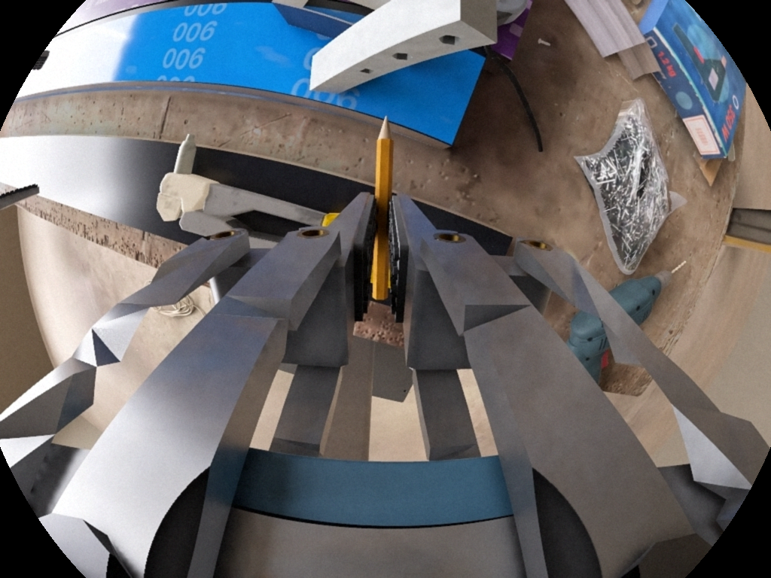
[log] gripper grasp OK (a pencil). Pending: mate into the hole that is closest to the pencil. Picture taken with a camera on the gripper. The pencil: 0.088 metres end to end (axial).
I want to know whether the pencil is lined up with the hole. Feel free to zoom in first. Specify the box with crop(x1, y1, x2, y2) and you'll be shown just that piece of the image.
crop(300, 0, 470, 170)
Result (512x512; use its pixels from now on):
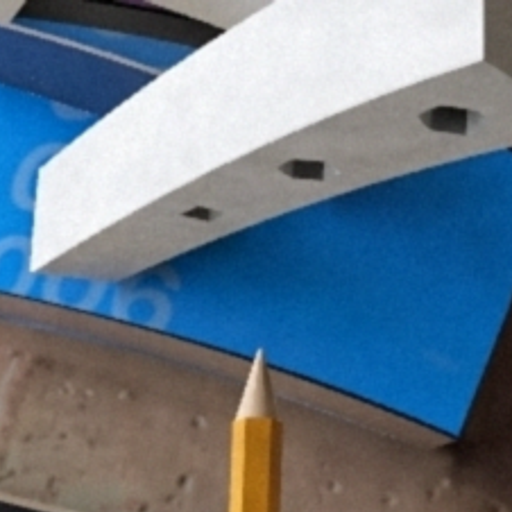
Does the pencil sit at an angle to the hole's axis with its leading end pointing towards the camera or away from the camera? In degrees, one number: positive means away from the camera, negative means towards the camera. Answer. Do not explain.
5
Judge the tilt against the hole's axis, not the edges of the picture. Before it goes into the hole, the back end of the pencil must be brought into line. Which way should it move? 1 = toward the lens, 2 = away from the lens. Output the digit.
2
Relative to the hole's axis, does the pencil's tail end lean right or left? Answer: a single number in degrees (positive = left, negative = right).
-1
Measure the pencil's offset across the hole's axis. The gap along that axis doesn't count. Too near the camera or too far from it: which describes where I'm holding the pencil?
Too near the camera.
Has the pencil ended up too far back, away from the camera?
No
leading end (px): (260, 349)
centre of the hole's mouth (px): (308, 170)
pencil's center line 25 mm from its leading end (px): (255, 503)
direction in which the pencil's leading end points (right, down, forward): [0.03, -0.95, -0.32]
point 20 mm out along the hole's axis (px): (302, 274)
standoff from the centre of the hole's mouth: 36 mm
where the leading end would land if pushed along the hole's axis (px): (273, 146)
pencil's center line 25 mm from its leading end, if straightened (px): (251, 504)
